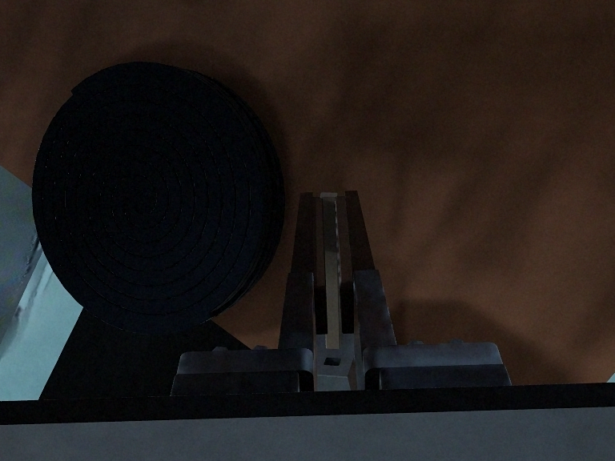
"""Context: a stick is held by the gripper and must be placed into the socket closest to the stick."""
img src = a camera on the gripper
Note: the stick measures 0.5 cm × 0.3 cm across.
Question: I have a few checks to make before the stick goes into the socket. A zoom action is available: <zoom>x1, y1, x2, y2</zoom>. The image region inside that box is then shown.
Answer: <zoom>250, 250, 410, 410</zoom>
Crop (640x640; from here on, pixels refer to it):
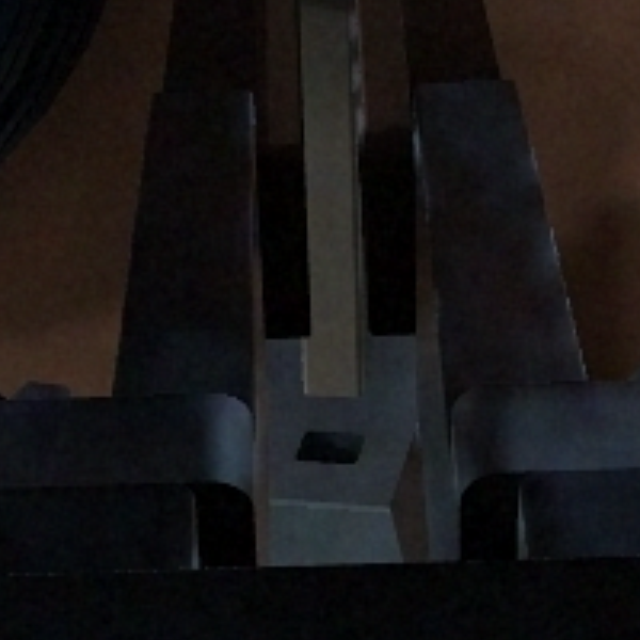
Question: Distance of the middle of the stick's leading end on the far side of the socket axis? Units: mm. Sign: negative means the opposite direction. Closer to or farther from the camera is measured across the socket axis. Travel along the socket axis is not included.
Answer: -2
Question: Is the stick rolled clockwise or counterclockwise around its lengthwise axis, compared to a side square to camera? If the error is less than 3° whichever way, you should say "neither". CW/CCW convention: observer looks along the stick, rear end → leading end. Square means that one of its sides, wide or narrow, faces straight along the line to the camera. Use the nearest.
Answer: Clockwise
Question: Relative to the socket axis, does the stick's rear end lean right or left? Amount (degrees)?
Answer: 10° right
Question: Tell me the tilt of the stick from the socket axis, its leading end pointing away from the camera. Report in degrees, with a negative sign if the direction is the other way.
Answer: -4
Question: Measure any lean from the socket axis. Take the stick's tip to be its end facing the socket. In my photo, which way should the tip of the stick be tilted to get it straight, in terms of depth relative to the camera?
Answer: Away from the camera
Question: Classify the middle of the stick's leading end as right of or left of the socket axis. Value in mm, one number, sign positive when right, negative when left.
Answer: 2
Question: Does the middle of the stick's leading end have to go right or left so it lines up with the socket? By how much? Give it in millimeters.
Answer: 2 mm left
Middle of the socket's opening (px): (330, 447)
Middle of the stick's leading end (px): (334, 385)
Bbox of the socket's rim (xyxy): [293, 430, 367, 464]
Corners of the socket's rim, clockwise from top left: (305, 430), (367, 434), (356, 464), (293, 460)
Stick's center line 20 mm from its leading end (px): (328, 187)
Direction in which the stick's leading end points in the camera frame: [0.04, 0.89, 0.46]
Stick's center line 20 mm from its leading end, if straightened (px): (288, 204)
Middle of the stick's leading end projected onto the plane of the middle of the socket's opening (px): (354, 461)
